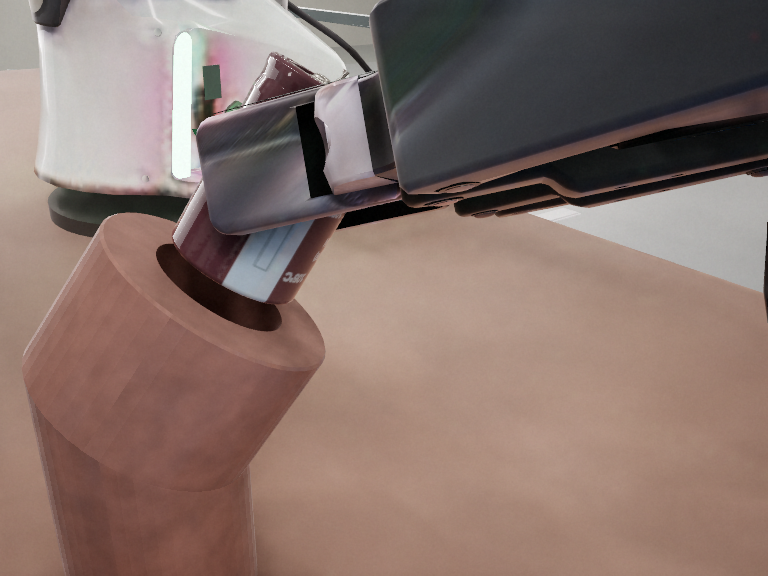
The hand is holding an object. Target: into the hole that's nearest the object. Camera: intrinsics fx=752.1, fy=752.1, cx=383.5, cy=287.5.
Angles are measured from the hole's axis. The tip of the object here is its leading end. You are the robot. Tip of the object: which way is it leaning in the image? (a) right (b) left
a
